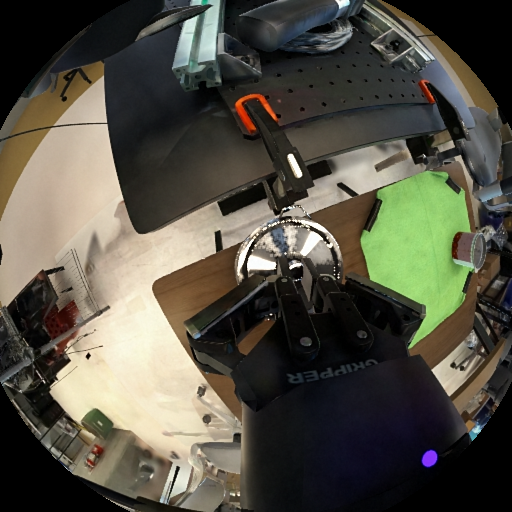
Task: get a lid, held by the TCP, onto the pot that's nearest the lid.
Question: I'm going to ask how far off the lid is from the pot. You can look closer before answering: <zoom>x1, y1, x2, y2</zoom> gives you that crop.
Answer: <zoom>190, 160, 400, 370</zoom>
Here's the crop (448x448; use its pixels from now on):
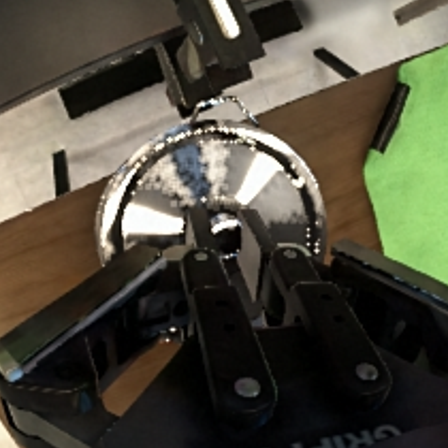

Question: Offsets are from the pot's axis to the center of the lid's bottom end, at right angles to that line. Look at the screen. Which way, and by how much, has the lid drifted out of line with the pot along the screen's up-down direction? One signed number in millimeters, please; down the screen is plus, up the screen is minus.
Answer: -7.6 mm

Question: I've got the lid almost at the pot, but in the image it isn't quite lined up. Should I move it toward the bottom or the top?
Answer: bottom

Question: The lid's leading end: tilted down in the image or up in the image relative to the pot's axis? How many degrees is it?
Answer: Down, 11 degrees
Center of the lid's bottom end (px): (218, 235)
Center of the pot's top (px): (190, 231)
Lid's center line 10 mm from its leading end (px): (223, 236)
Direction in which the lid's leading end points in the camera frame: [0.01, 0.03, 1.00]

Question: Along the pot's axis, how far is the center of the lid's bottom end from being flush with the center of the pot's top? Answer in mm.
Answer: Hard to tell when looking along the axis: about 23 to 46 mm. A side view would settle it.
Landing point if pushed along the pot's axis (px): (205, 217)
